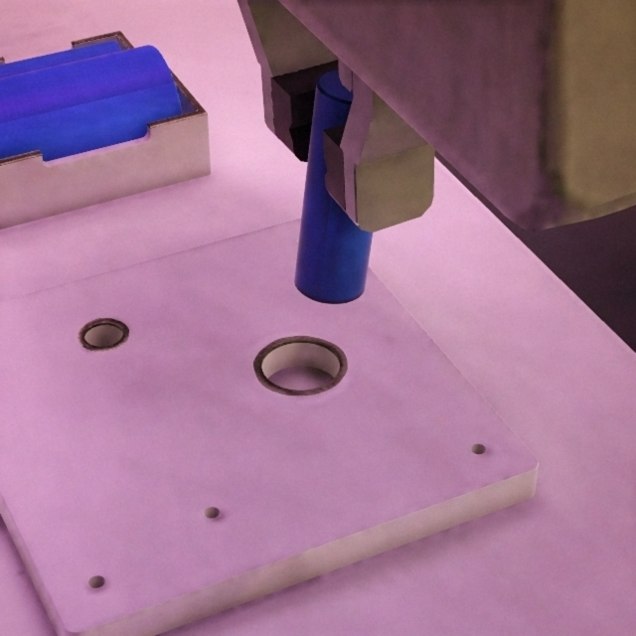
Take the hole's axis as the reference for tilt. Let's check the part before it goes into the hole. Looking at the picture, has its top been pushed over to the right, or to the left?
Right
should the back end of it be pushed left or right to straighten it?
left
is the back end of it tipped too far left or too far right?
right
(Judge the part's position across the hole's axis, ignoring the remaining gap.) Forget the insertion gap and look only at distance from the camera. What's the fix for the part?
Move it away from the camera.
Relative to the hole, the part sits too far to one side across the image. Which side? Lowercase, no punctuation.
right
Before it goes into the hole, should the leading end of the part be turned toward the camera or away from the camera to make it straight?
away
